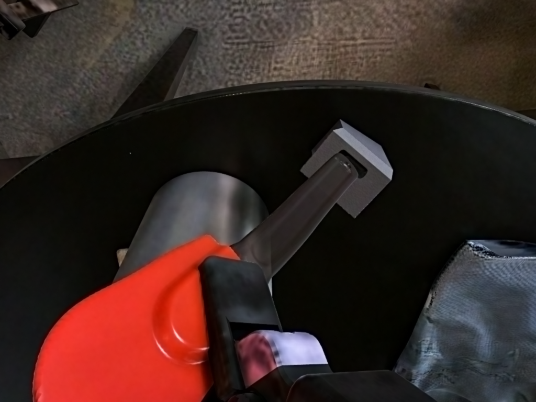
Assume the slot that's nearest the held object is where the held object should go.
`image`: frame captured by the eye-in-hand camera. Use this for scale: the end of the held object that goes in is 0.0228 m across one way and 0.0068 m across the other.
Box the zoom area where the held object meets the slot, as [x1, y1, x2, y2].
[300, 120, 400, 220]
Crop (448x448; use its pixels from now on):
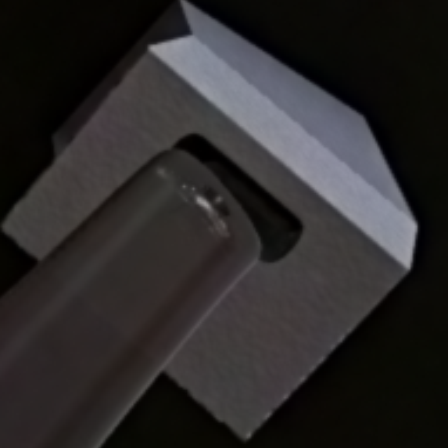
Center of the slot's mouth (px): [231, 198]
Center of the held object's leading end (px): [214, 200]
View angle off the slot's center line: 9.8 deg
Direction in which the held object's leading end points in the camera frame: [0.38, -0.28, 0.88]
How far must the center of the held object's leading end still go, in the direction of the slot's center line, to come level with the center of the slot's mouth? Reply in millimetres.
Unclear when looking along the axis: roughly 0 to 24 mm. A look from the side would help.
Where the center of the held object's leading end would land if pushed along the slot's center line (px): [216, 198]
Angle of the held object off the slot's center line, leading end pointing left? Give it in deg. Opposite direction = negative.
-3.7
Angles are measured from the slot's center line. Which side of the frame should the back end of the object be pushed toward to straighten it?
Right
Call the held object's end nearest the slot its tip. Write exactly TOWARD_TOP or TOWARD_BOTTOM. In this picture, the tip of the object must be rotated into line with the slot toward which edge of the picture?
TOWARD_BOTTOM
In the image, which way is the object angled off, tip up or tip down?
Tip up
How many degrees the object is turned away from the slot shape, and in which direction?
9.3° clockwise
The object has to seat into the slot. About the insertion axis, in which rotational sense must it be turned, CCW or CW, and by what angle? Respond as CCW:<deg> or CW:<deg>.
CCW:9.3
